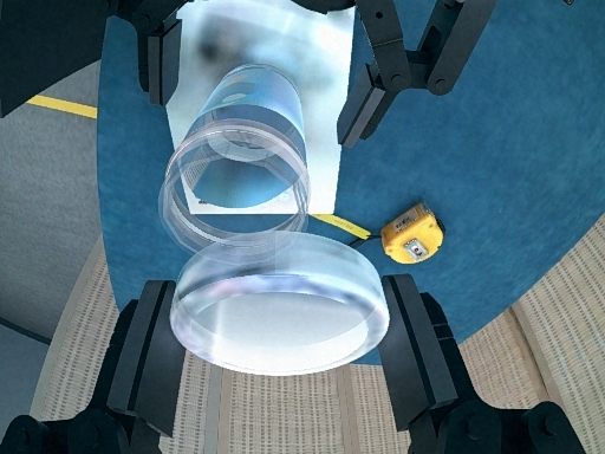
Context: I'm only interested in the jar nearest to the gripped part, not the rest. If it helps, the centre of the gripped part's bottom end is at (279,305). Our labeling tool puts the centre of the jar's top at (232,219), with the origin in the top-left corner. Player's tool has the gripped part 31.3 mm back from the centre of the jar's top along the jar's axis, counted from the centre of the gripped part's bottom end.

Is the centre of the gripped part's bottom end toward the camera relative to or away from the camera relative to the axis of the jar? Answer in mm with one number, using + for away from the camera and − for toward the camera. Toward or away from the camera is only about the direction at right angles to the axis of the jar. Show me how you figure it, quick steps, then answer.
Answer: Leading end at (279,305), jar at (232,219)
Gap along the axis ≈ 31.3 mm
Pushed straight on, it lands at (280,226)
Its miss has a component of 1.4 px away from the camera
Scale that way ≈ 2.18 px/mm
Offset = 1.4 / 2.18 = 0.6 mm
Final answer: 0.6
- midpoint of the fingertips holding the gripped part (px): (279,308)
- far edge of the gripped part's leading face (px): (269,347)
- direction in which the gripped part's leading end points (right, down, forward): [-0.05, -0.68, 0.73]
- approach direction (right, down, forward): [-0.04, -0.68, 0.73]
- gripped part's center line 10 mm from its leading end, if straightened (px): (279,338)
